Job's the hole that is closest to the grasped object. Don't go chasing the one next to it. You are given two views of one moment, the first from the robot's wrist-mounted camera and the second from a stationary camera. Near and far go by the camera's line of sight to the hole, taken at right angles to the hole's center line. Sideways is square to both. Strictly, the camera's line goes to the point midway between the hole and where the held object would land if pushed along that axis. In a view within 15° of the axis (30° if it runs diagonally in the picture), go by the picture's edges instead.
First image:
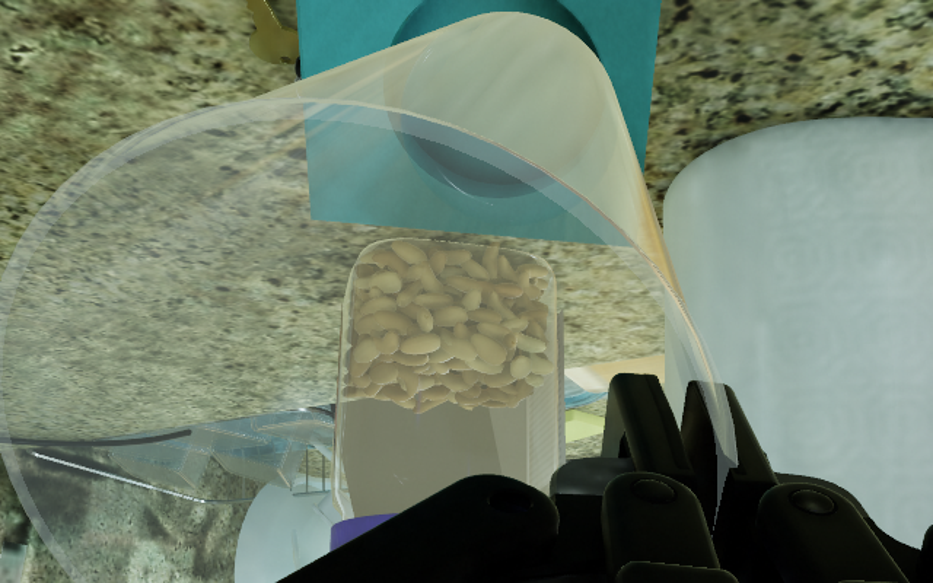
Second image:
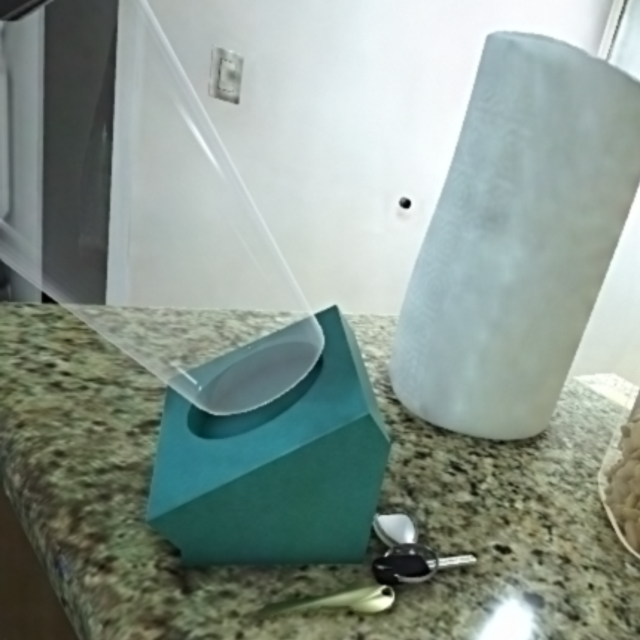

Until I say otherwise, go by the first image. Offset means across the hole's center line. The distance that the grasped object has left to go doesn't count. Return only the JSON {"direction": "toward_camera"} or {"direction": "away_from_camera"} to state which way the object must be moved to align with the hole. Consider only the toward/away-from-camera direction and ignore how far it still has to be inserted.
{"direction": "toward_camera"}

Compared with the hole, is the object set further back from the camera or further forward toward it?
Further back

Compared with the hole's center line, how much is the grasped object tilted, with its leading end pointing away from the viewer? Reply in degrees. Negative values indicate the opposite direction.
1

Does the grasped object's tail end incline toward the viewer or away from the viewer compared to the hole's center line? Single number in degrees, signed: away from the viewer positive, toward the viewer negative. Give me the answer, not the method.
-1

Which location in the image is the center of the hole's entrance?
[492, 94]

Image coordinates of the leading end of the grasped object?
[510, 117]

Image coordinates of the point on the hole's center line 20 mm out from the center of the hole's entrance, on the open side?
[481, 114]

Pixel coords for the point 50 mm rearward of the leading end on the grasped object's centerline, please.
[485, 172]

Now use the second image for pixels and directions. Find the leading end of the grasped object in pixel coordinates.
[265, 370]

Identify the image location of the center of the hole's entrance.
[256, 386]

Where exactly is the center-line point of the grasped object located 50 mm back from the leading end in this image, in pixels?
[197, 289]

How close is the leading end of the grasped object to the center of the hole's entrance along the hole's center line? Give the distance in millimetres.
2 mm

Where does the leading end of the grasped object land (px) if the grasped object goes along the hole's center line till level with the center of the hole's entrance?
[268, 374]

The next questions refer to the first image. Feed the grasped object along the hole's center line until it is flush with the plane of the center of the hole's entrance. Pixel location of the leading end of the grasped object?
[511, 115]
